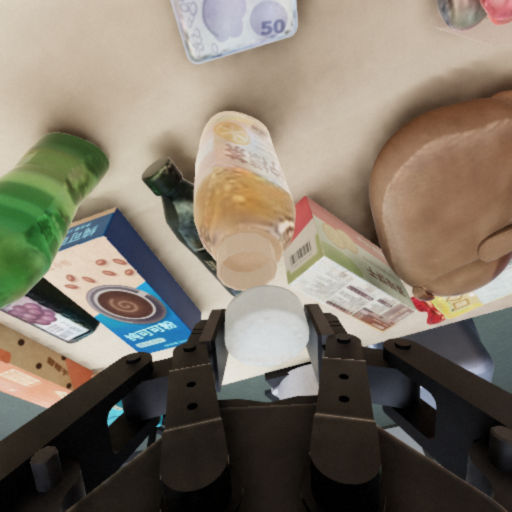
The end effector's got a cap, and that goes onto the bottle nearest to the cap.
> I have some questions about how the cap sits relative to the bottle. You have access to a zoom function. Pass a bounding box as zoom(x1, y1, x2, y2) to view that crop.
zoom(170, 240, 330, 400)
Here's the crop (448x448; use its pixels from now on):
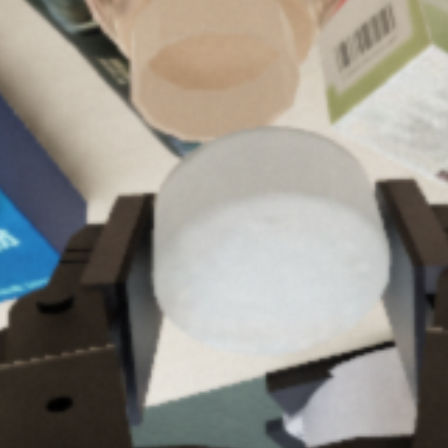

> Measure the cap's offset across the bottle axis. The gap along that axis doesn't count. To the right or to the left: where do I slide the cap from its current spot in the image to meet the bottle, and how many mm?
To the left, 6.9 mm

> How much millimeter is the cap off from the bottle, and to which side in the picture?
6.9 mm to the right

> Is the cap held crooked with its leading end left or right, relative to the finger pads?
left

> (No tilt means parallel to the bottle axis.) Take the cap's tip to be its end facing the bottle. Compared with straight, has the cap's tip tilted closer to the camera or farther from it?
Farther from the camera.

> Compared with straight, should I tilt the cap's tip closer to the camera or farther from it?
Closer to the camera.

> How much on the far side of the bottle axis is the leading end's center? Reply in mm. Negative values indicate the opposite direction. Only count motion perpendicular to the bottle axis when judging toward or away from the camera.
4.7

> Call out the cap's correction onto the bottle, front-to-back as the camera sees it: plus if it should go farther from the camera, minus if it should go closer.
-4.7 mm

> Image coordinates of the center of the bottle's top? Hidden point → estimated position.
(215, 89)

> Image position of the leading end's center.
(263, 209)

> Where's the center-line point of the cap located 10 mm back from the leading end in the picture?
(269, 251)

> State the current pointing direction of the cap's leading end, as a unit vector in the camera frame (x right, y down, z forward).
[-0.07, -0.55, 0.83]

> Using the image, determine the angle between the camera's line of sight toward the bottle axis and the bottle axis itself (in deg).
47

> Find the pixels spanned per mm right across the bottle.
5.1

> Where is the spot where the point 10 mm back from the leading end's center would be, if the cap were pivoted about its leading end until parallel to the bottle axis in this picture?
(268, 258)

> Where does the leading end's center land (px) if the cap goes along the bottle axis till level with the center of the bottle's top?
(252, 102)
